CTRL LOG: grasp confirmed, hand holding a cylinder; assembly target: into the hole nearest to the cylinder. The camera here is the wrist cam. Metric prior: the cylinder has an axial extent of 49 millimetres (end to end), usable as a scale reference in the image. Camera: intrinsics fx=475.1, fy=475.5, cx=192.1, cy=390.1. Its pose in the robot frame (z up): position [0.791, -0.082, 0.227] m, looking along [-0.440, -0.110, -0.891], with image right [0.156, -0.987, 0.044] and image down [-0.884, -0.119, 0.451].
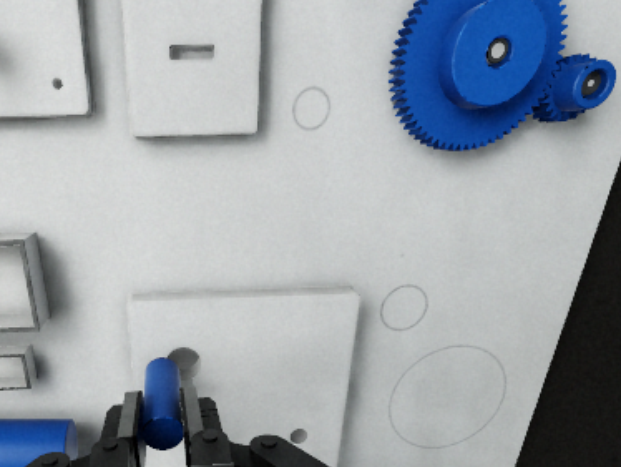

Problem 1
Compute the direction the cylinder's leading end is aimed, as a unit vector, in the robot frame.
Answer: [0.07, 0.03, -1.00]
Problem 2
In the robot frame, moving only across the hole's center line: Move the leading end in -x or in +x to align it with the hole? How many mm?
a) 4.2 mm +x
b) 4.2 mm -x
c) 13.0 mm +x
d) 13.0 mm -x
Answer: a
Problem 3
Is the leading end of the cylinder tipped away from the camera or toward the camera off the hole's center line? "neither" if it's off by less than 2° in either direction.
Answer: toward
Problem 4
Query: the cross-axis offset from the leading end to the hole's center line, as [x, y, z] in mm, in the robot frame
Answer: [4.2, -9.6, 0.0]
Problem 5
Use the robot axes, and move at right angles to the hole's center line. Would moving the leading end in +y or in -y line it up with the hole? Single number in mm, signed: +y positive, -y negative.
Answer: -9.6
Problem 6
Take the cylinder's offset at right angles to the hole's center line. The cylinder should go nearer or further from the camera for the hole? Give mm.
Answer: Nearer, 2.7 mm.
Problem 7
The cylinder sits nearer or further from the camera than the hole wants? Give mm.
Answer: Further, 2.7 mm.
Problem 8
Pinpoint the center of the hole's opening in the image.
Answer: [183, 364]
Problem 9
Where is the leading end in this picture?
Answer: [162, 372]
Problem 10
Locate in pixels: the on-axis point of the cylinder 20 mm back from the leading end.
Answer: [162, 394]
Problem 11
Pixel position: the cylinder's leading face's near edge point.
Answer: [161, 356]
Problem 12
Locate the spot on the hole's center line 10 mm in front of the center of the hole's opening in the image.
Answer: [184, 373]
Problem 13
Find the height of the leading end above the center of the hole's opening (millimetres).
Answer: 2.9
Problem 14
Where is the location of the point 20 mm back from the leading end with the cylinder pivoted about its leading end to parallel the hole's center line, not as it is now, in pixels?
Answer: [161, 391]
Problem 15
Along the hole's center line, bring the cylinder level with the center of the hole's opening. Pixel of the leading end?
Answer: [162, 369]
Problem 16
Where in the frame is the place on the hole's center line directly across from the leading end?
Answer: [183, 366]
